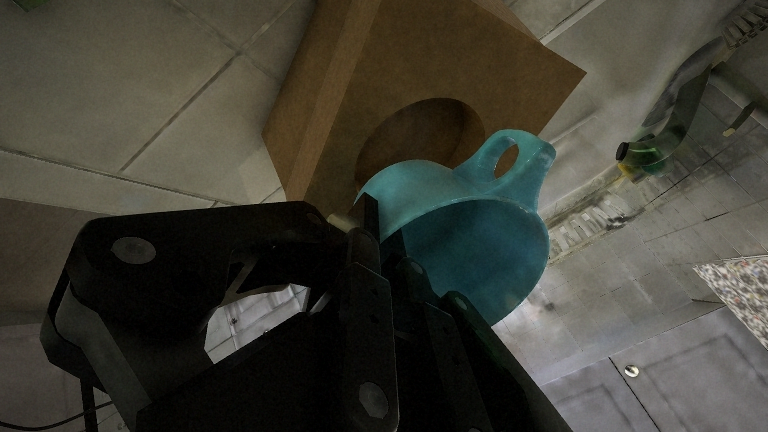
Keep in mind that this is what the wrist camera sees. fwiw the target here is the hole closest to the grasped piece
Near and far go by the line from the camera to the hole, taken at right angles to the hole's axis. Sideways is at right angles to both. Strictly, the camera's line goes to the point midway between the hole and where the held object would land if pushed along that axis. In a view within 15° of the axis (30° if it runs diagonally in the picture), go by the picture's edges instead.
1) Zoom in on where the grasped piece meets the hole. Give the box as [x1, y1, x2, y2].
[240, 20, 550, 330]
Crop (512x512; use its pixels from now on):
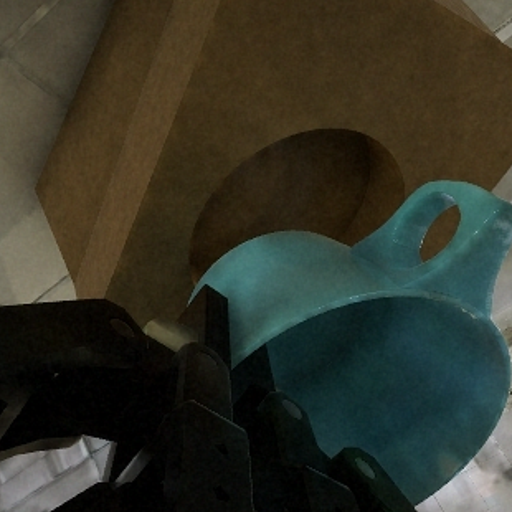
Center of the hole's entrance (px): (300, 239)
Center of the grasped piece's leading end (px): (275, 311)
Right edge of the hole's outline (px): (403, 175)
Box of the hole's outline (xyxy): [189, 128, 404, 324]
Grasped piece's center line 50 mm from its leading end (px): (327, 409)
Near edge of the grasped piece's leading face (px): (231, 246)
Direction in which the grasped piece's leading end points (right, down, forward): [-0.25, -0.59, 0.77]
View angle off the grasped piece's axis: 40°
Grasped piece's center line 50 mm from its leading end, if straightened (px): (336, 421)
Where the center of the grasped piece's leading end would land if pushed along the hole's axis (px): (266, 295)
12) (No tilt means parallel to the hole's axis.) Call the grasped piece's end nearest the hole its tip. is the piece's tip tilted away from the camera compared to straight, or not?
yes
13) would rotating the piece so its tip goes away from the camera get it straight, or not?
no
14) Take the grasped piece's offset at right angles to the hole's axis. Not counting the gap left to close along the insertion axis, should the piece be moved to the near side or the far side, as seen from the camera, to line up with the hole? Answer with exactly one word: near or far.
near
